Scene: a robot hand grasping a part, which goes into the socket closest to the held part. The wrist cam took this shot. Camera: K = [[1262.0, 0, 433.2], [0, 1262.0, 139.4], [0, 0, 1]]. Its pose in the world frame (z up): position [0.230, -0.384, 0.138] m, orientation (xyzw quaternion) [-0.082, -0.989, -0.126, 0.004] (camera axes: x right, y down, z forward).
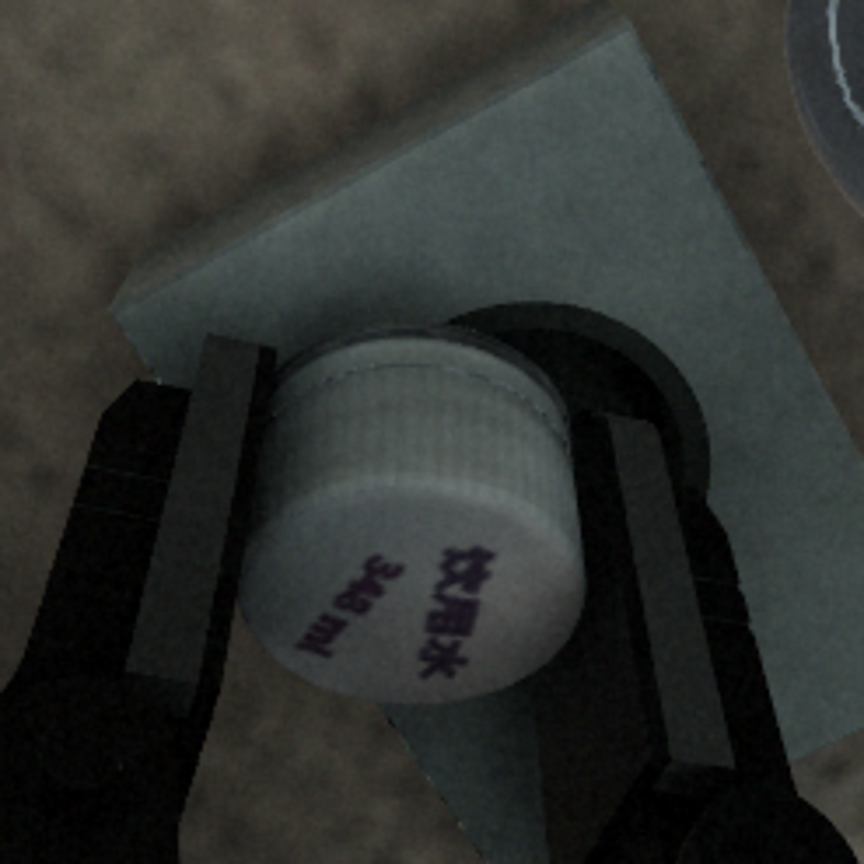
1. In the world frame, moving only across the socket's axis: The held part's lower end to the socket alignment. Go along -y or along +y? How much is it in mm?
+y, 10.1 mm
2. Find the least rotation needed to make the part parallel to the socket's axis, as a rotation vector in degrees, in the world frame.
[18, -5, 0]
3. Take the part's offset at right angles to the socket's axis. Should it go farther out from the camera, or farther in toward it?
Farther out from the camera, 9.6 mm.
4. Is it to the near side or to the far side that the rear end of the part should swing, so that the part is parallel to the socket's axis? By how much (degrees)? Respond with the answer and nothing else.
Near side, 18°
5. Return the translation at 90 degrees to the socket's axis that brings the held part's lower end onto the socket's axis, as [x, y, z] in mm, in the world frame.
[-11.1, 10.1, 0.0]
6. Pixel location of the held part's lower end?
(410, 440)
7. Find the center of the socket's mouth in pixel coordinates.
(528, 474)
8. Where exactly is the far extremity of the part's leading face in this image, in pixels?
(429, 546)
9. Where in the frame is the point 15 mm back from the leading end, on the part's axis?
(407, 567)
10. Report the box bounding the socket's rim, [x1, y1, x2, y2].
[371, 327, 683, 611]
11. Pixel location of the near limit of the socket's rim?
(512, 328)
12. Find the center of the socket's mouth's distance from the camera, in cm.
13.9 cm
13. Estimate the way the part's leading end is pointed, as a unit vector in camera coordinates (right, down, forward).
[0.00, -0.54, 0.84]
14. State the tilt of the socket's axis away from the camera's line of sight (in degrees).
30°
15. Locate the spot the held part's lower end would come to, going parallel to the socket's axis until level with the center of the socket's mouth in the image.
(409, 404)
